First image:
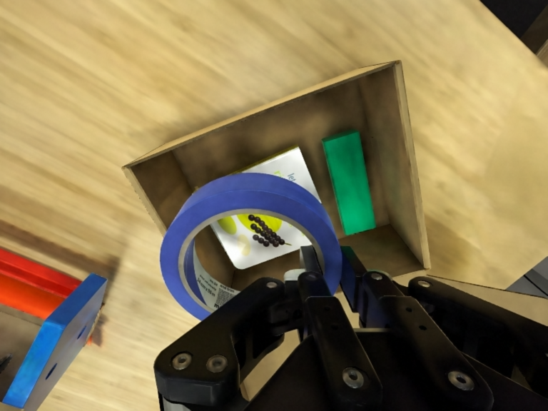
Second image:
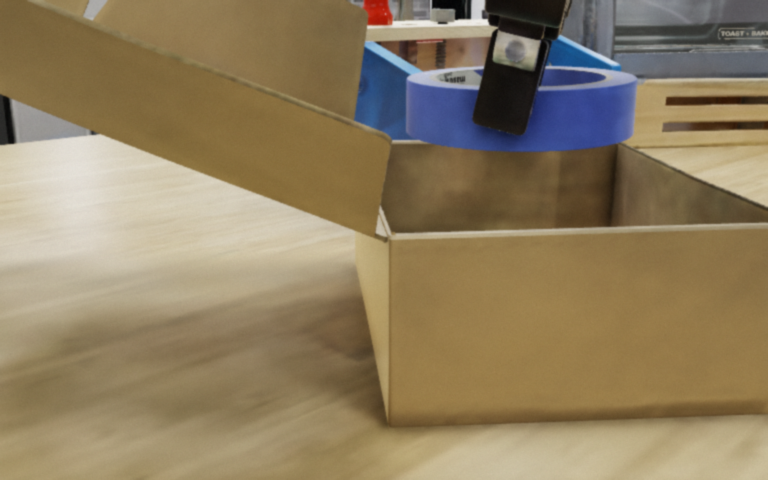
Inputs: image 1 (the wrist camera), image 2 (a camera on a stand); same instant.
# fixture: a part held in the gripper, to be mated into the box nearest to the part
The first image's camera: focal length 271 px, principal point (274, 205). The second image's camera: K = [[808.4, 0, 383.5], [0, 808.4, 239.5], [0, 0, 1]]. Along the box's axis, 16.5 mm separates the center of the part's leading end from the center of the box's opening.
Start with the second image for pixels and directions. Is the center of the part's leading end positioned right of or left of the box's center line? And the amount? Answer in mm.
left, 5.6 mm
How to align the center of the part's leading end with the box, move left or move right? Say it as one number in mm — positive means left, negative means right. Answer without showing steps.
-5.6
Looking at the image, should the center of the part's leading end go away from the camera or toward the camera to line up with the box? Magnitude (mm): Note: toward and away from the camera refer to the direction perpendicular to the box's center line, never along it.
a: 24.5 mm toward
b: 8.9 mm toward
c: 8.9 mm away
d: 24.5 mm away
a
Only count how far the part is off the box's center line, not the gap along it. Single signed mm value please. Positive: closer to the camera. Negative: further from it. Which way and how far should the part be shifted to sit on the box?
24.5
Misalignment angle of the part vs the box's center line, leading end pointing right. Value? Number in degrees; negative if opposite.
+2.4
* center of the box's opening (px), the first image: (290, 225)
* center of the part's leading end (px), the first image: (254, 247)
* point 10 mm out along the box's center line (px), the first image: (291, 232)
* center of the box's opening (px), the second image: (527, 177)
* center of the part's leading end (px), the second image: (517, 130)
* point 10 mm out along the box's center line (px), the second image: (528, 155)
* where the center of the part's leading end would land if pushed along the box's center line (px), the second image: (515, 165)
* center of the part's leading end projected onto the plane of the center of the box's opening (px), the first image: (256, 234)
